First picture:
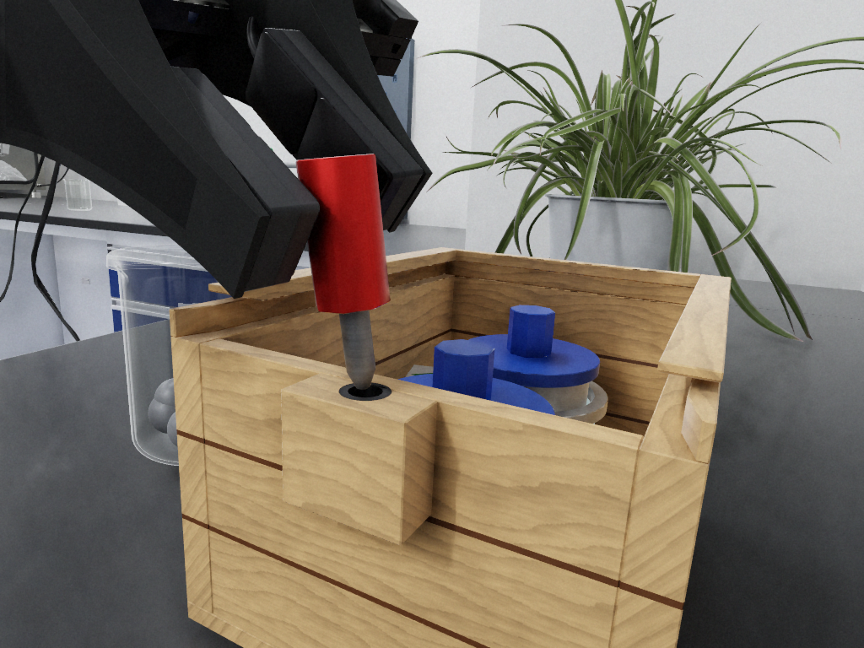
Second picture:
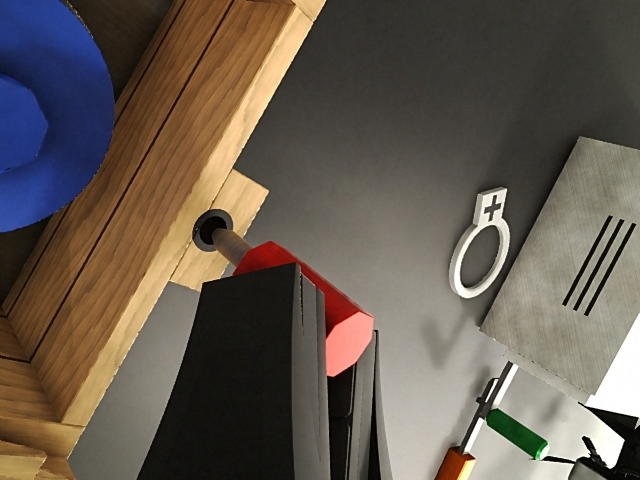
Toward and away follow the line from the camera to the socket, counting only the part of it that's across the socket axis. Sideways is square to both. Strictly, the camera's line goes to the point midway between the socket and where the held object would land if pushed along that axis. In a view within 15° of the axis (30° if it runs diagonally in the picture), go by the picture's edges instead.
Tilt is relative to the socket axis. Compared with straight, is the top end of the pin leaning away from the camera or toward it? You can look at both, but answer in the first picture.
Toward
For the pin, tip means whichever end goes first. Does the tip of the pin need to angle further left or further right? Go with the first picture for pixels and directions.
Further left
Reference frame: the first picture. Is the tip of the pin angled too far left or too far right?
Too far right
